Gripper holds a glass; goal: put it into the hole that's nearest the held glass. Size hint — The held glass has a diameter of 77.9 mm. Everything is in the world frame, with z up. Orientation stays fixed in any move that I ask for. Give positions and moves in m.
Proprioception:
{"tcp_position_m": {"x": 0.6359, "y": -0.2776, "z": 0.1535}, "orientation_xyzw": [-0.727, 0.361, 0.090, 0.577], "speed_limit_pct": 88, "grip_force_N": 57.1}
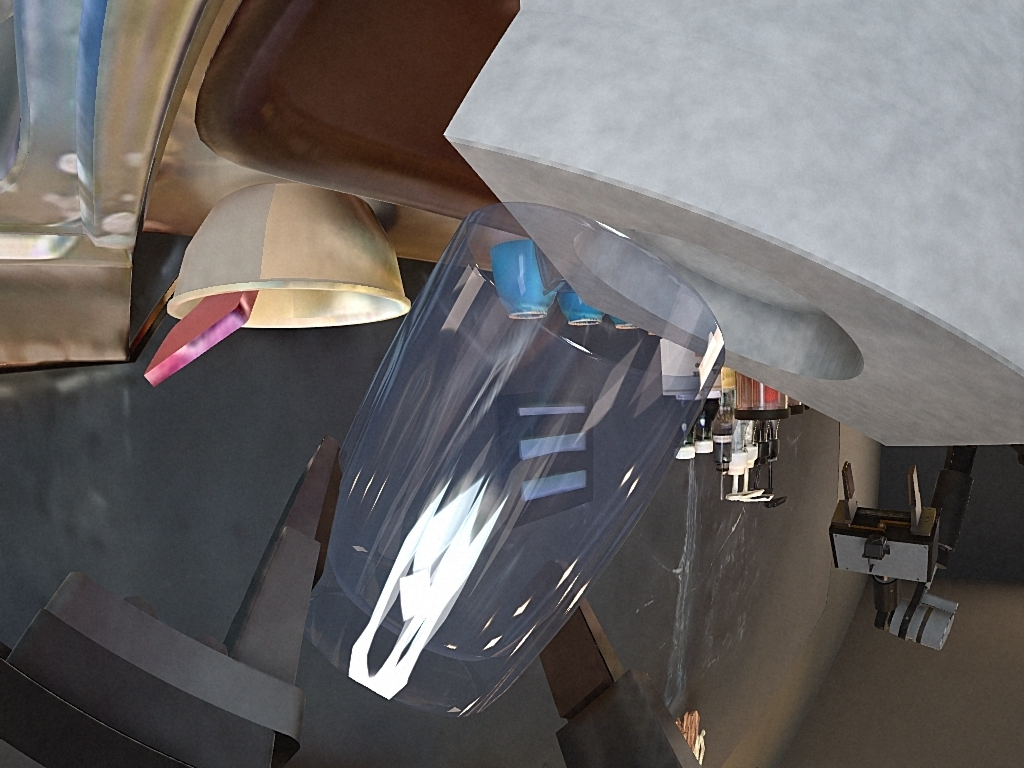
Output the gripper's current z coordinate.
0.1535

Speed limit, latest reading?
88%
